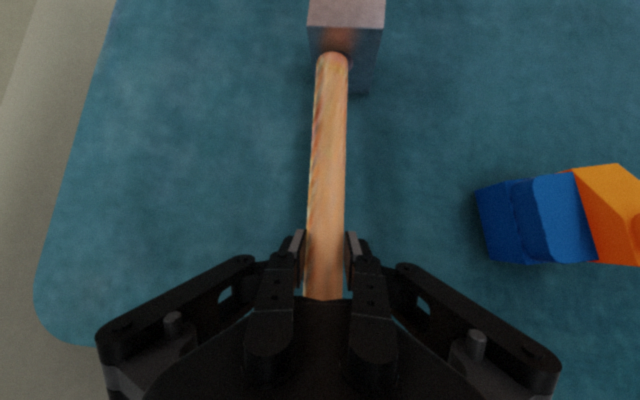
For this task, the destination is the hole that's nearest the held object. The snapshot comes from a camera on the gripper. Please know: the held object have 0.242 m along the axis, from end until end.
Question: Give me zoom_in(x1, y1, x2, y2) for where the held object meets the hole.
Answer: zoom_in(260, 0, 410, 150)
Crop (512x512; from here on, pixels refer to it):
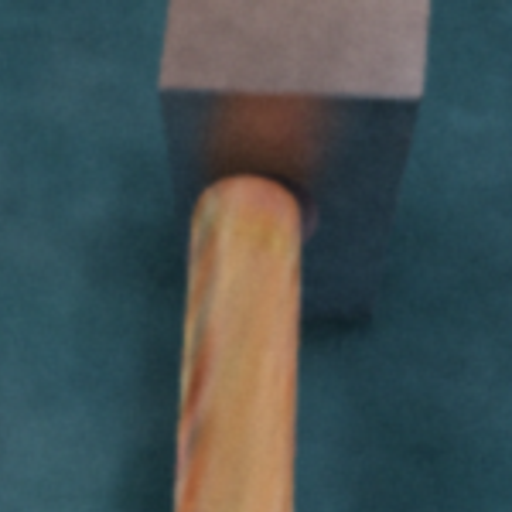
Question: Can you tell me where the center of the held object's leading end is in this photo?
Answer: (246, 217)
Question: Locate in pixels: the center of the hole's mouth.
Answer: (262, 216)
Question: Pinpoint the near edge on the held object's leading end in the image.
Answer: (250, 171)
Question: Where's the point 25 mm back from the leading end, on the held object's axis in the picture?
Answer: (242, 307)
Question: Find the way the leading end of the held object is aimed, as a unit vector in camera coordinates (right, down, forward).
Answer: [0.05, -0.97, 0.22]
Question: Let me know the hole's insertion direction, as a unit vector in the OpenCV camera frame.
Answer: [0.11, -0.98, 0.15]
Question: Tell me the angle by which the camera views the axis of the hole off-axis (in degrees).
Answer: 51°
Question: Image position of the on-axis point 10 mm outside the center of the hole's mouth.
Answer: (258, 252)
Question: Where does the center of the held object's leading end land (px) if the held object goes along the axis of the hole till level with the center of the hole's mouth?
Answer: (248, 194)
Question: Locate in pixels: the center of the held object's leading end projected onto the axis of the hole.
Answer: (260, 238)
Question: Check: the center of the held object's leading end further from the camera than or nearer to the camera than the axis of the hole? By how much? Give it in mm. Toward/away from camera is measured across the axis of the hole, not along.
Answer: nearer, 7 mm
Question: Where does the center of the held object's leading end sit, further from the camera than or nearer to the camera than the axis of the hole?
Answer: nearer
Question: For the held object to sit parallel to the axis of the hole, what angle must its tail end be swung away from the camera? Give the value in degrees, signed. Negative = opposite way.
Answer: 4
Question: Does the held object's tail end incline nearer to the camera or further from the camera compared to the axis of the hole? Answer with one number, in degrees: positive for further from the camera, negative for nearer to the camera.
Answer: -4
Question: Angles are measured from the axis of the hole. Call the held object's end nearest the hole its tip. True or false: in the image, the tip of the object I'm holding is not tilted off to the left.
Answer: False
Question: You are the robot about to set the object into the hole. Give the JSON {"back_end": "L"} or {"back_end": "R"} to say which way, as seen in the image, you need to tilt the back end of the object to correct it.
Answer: {"back_end": "L"}
